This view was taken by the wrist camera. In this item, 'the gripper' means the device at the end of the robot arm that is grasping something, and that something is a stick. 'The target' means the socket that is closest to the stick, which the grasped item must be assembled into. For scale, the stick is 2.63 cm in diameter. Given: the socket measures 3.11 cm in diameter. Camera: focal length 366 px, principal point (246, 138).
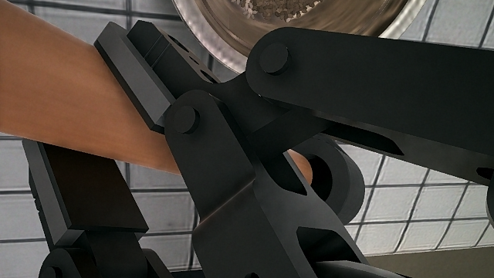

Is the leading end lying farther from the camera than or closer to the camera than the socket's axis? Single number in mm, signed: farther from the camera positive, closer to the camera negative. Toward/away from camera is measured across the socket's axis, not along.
8.0
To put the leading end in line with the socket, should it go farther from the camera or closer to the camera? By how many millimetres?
8.0 mm closer
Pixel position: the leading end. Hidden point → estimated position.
(290, 176)
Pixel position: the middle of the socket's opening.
(303, 181)
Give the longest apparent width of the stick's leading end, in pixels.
48
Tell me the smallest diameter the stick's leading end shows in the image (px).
43
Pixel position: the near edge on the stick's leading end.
(312, 184)
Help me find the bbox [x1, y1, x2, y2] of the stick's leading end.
[269, 153, 313, 200]
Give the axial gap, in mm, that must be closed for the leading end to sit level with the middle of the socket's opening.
0.6 mm
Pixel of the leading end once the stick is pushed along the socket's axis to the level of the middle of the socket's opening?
(291, 176)
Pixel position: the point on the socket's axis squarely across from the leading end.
(303, 181)
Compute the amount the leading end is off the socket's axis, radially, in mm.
8.0
